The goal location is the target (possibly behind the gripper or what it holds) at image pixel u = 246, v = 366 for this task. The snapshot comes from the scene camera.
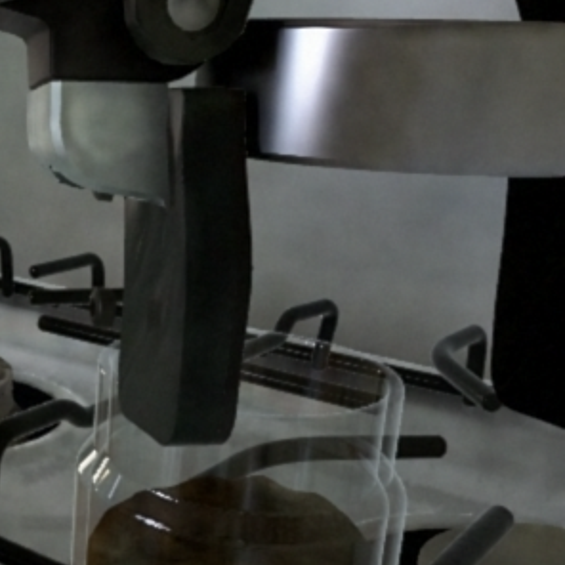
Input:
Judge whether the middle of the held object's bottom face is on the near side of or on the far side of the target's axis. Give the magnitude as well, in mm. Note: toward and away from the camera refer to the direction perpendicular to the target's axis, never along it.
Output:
Near side, 8.5 mm

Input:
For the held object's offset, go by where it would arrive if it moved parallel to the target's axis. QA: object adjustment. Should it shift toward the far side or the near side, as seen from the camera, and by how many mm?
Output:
Far side, 8.5 mm

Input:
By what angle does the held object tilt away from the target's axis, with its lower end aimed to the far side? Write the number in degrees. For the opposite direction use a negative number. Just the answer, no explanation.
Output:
-1

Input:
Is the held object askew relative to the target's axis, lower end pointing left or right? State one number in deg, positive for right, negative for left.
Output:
0
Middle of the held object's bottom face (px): [392, 153]
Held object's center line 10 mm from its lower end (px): [405, 61]
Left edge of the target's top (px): [99, 349]
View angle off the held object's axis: 85 degrees
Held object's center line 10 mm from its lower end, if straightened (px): [404, 61]
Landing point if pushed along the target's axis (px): [359, 400]
